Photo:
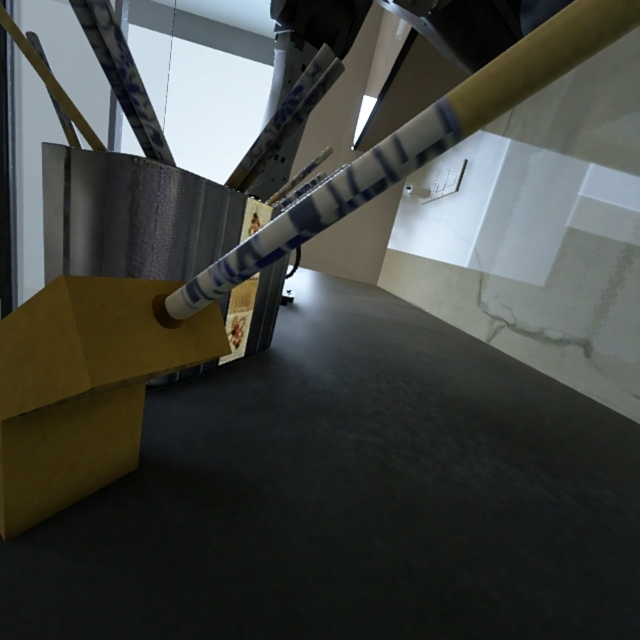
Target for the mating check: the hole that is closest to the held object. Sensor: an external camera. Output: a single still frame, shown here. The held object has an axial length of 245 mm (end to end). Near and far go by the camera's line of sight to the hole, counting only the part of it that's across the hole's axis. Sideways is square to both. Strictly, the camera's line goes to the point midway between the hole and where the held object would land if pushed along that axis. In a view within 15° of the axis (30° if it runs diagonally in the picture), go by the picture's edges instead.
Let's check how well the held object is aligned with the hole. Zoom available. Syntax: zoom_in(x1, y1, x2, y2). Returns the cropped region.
zoom_in(110, 250, 240, 380)
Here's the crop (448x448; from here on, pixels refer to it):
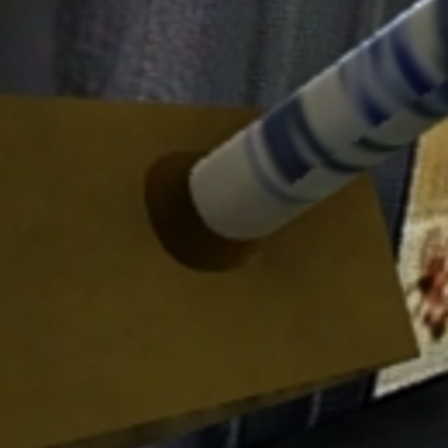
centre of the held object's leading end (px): (229, 202)
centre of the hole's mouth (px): (208, 210)
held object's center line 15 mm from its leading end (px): (361, 112)
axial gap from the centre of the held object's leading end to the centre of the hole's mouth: 2.6 mm
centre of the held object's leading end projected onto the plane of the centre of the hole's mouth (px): (207, 213)
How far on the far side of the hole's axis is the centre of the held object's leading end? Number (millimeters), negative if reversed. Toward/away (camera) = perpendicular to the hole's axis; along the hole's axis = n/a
-0.3
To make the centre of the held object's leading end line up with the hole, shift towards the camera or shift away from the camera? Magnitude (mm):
0.3 mm away
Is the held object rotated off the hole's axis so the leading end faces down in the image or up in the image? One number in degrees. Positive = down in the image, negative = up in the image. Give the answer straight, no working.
6
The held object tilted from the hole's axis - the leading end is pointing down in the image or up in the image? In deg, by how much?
6° down
